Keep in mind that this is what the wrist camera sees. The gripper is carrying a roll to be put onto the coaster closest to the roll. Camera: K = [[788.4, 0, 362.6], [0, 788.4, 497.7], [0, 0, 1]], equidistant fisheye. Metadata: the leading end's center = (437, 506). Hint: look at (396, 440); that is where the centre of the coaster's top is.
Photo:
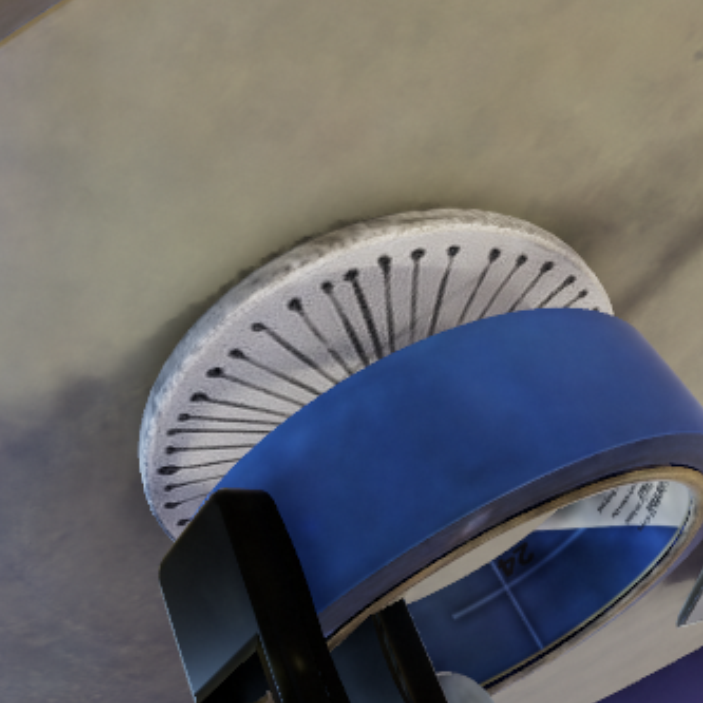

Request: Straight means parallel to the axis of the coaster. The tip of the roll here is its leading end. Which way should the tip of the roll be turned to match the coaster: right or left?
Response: Right
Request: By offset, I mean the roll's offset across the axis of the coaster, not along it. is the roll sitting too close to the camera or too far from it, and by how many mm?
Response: too close to the camera, 11.4 mm
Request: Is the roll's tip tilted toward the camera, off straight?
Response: Yes.
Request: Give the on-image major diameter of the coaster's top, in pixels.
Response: 507 px
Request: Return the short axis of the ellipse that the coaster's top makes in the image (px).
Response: 310 px
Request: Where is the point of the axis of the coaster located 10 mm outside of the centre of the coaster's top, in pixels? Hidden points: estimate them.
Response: (414, 477)
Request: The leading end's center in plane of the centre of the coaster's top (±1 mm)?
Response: No
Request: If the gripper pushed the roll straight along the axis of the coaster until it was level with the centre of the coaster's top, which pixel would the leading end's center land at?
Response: (388, 406)
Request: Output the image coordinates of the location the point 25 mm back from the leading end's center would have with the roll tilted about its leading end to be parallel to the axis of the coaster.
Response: (494, 627)
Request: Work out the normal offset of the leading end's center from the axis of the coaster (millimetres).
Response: 11.5 mm
